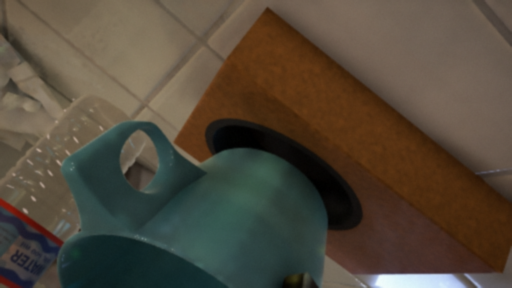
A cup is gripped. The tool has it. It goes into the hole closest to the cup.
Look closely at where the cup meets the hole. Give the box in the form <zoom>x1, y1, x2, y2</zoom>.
<zoom>160, 28, 420, 288</zoom>
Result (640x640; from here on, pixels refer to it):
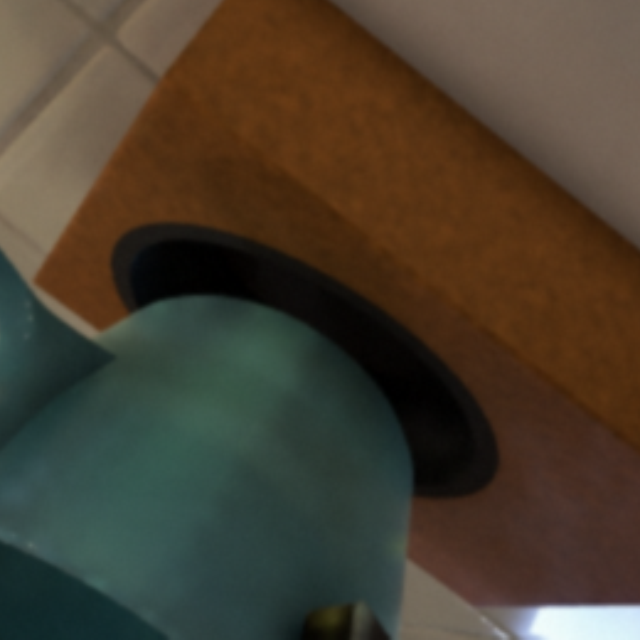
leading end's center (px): [252, 431]
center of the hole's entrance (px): [293, 371]
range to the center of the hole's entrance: 20.9 cm
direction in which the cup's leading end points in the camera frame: [0.41, -0.53, 0.74]
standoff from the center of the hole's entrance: 14 mm
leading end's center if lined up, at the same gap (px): [255, 433]
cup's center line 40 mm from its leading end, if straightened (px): [131, 626]
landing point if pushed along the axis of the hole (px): [290, 369]

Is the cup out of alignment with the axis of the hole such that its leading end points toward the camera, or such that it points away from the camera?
away

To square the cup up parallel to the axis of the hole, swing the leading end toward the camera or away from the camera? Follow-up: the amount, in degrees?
toward, 23°
